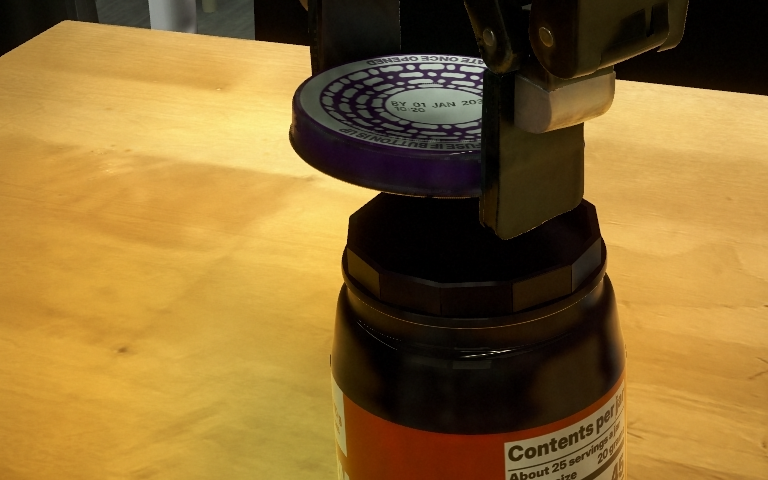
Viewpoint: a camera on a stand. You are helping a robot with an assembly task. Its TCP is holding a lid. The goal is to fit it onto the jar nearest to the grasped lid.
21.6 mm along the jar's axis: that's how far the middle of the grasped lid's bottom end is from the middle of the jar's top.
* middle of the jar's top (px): (472, 225)
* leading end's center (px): (436, 139)
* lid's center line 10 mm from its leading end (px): (438, 98)
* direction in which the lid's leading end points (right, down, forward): [-0.03, 0.90, 0.43]
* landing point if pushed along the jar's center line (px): (440, 224)

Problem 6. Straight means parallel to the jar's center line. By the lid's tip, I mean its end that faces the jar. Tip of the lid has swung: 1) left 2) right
1

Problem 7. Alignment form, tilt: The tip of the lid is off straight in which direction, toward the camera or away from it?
The tip is off straight by 2.2° toward the camera.

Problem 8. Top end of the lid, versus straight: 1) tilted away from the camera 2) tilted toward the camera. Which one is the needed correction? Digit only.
2

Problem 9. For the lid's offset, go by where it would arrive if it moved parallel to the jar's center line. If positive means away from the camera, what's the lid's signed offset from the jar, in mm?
+1.3 mm

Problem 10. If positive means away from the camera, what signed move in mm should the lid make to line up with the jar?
-1.3 mm

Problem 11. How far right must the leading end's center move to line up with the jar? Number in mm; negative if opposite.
7.3
